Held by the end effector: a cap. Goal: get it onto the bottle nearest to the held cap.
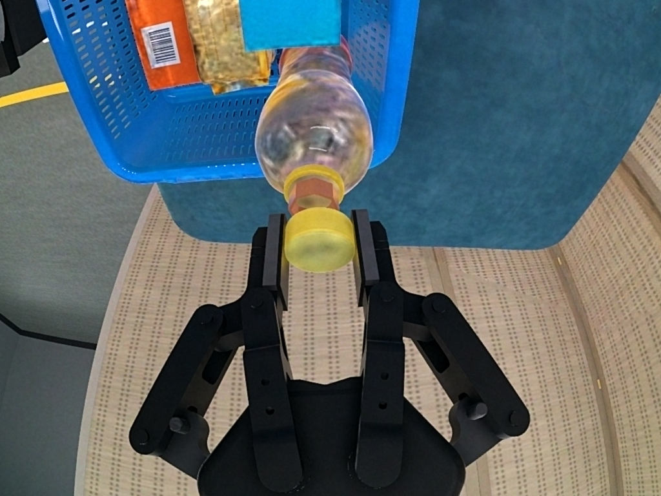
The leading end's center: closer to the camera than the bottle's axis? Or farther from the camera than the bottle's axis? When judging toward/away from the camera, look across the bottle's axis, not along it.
closer
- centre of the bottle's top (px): [313, 210]
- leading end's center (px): [319, 229]
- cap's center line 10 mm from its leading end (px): [319, 247]
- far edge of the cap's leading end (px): [319, 249]
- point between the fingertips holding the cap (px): [319, 235]
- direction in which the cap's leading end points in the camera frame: [-0.03, -0.80, 0.60]
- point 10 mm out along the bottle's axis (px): [313, 226]
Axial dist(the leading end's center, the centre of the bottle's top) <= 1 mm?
no
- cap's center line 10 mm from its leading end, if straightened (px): [319, 247]
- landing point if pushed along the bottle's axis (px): [319, 204]
